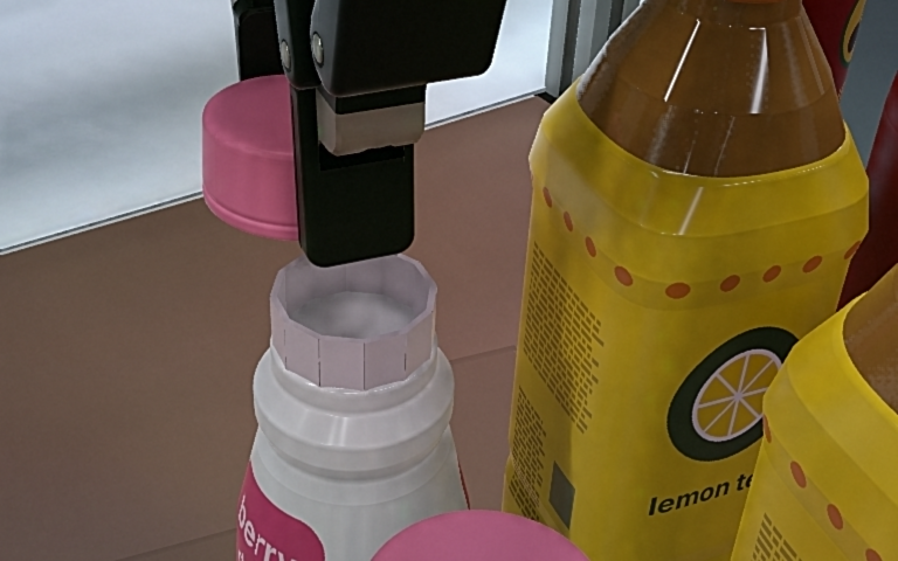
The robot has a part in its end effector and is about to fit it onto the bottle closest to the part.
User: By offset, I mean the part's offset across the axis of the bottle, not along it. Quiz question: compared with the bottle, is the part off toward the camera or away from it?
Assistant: Away from it
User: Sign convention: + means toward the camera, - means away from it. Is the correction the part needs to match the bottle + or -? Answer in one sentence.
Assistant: The correction is +.
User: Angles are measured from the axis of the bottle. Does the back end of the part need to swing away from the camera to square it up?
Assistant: No
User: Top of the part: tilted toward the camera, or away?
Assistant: Away
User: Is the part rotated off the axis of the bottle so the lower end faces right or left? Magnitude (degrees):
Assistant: Left, 2°
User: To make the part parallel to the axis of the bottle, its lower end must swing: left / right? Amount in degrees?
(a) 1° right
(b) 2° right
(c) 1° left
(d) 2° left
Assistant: b
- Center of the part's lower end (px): (300,194)
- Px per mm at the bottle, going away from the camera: 3.0
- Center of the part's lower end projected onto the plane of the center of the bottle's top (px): (301,245)
